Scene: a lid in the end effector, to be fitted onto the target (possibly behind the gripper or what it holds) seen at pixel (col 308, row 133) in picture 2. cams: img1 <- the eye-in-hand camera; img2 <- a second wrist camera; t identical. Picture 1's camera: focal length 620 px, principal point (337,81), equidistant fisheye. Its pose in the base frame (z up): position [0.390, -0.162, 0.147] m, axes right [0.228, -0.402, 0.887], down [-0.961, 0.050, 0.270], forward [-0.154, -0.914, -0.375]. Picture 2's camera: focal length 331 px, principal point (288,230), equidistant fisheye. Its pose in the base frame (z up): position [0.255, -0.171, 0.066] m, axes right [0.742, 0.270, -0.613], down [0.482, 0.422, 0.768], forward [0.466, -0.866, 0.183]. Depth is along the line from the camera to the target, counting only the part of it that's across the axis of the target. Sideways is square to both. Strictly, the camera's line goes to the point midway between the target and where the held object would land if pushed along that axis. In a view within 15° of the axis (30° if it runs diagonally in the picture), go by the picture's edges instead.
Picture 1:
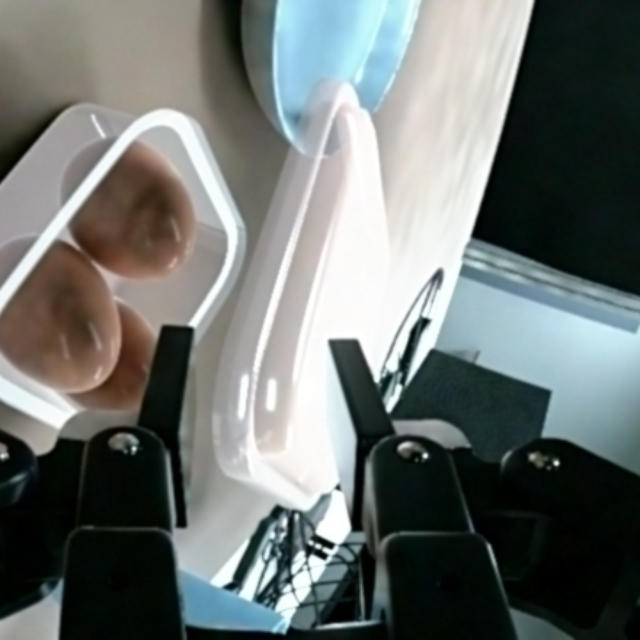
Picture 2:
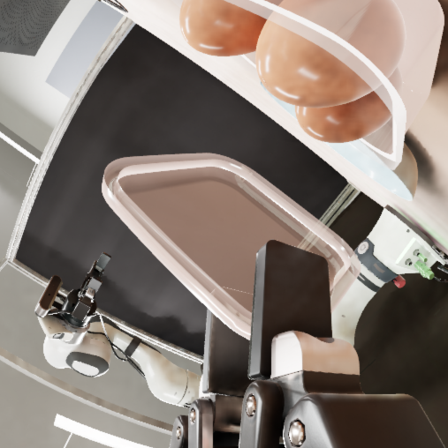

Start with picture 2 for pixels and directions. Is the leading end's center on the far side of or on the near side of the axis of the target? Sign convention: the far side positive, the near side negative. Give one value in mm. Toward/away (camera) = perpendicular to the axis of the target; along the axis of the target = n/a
-1
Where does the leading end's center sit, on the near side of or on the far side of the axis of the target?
Near side
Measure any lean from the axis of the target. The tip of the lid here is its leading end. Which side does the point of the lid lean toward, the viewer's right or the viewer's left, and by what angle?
The viewer's left, 7°
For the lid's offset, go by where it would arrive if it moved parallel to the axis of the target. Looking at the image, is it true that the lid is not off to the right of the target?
No
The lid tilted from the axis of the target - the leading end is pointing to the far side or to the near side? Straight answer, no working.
Near side
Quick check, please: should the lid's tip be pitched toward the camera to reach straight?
No
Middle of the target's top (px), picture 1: (183,252)
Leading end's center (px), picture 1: (310,313)
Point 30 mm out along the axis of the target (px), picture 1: (268,294)
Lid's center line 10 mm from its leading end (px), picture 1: (347,319)
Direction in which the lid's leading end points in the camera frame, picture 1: [-0.97, -0.07, 0.24]
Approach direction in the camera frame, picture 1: [-0.89, -0.27, 0.38]
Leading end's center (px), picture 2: (248,217)
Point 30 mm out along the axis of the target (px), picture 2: (264,189)
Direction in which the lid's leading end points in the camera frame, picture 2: [0.50, -0.76, -0.41]
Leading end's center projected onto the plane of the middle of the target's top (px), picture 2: (311,135)
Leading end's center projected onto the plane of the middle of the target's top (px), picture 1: (180,251)
